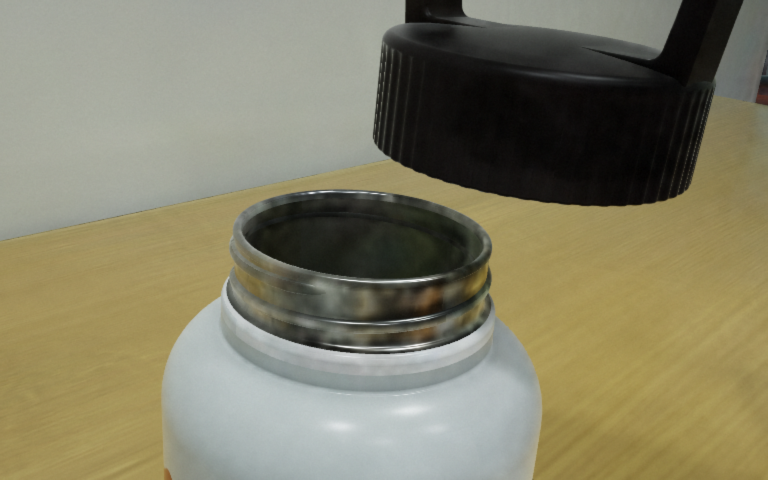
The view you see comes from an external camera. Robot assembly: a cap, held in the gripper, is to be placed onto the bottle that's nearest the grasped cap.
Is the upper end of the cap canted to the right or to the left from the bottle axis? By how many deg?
Right, 1.2°
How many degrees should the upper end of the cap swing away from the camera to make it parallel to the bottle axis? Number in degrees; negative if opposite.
+0.5
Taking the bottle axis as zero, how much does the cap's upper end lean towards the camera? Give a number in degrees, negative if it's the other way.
+0.5
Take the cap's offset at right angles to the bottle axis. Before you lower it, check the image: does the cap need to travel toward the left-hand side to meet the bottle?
Yes
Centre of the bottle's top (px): (364, 228)
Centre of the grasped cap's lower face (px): (527, 154)
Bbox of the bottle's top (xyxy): [234, 188, 493, 281]
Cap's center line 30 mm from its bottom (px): (552, 13)
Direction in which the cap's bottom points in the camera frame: [-0.10, 0.93, 0.37]
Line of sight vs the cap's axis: 75.8°
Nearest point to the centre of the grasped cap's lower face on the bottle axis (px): (371, 141)
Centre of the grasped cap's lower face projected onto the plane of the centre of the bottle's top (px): (514, 240)
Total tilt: 1.3°
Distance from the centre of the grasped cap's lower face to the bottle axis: 34.2 mm
